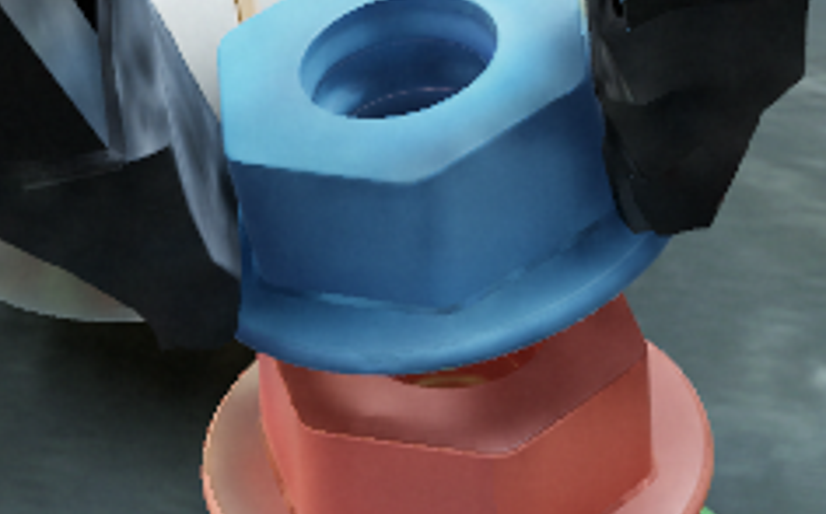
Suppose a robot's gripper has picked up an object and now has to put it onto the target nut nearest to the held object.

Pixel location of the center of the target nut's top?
(451, 323)

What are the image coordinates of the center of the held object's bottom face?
(442, 212)

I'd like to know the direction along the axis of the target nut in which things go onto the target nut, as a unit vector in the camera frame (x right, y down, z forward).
[0.09, 0.77, 0.63]

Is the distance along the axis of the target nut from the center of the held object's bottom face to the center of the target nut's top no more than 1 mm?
no

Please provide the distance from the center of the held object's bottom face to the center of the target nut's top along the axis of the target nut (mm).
8

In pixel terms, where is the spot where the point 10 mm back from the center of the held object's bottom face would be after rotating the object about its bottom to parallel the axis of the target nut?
(435, 92)

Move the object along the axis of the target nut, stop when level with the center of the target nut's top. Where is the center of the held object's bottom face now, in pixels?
(447, 307)

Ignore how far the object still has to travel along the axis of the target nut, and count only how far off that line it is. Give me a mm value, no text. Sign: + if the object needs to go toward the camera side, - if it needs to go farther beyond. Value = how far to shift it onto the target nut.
2

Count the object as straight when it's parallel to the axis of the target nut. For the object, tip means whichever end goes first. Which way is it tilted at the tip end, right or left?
right

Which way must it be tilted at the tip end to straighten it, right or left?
left

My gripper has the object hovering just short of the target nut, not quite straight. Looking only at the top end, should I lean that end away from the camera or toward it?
Toward the camera.
